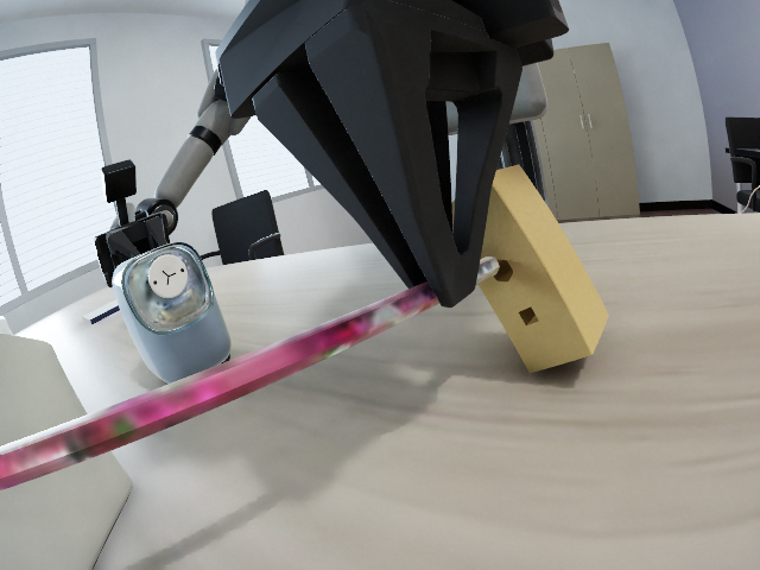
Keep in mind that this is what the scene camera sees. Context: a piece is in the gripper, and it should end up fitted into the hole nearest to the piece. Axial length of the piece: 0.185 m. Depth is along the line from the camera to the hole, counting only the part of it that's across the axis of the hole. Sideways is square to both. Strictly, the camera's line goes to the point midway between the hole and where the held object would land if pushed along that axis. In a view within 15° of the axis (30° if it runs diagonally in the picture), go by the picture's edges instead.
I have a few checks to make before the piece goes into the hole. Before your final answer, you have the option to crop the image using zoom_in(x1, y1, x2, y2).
zoom_in(430, 200, 550, 320)
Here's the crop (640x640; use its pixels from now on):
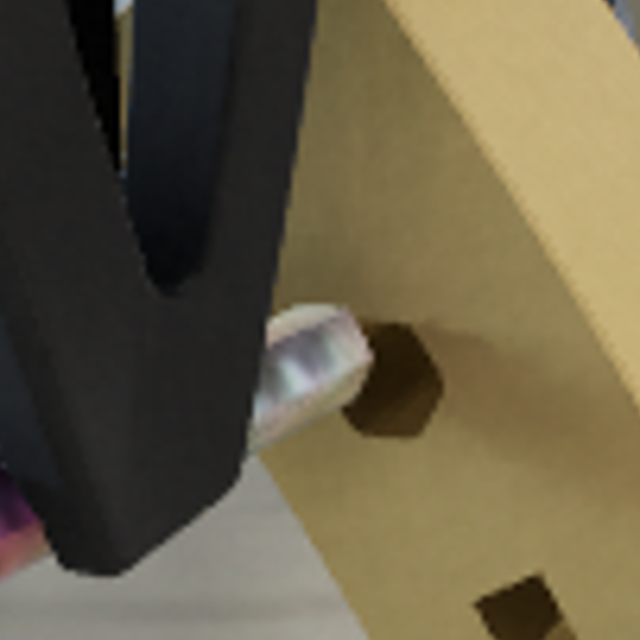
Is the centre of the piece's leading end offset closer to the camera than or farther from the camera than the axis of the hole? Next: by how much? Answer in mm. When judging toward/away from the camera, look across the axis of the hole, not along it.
farther, 0.2 mm
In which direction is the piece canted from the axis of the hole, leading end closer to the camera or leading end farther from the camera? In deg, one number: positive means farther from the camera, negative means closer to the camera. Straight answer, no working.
+4
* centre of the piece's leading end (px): [329, 352]
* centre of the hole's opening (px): [382, 380]
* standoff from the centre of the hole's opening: 3.0 mm
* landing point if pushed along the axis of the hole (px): [348, 338]
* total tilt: 7°
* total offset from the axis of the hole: 3.8 mm
